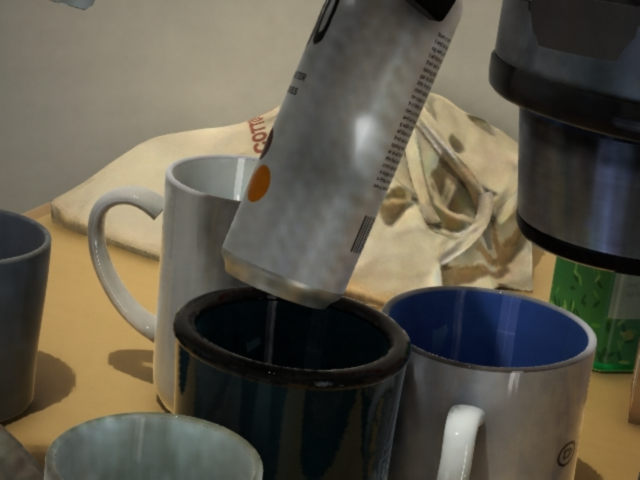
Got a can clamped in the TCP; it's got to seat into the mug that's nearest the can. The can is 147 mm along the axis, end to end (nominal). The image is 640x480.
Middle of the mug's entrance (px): (292, 328)
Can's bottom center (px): (275, 288)
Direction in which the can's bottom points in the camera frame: [-0.37, 0.93, 0.08]
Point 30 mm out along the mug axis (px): (300, 262)
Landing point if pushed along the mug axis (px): (269, 336)
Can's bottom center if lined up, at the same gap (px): (297, 281)
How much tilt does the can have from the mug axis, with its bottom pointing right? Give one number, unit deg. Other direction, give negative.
-15
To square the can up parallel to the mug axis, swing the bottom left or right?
Right
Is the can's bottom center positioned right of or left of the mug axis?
Left
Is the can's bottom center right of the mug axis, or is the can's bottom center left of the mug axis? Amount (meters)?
Left, 0.009 m
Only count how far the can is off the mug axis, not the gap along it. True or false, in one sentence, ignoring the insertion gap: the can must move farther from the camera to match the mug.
True, it must move farther from the camera.
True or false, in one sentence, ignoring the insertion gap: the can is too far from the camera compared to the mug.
False, it is not too far from the camera.
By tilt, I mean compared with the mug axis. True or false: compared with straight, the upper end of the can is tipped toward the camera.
False
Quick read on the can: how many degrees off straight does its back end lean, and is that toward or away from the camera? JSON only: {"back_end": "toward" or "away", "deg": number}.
{"back_end": "away", "deg": 13}
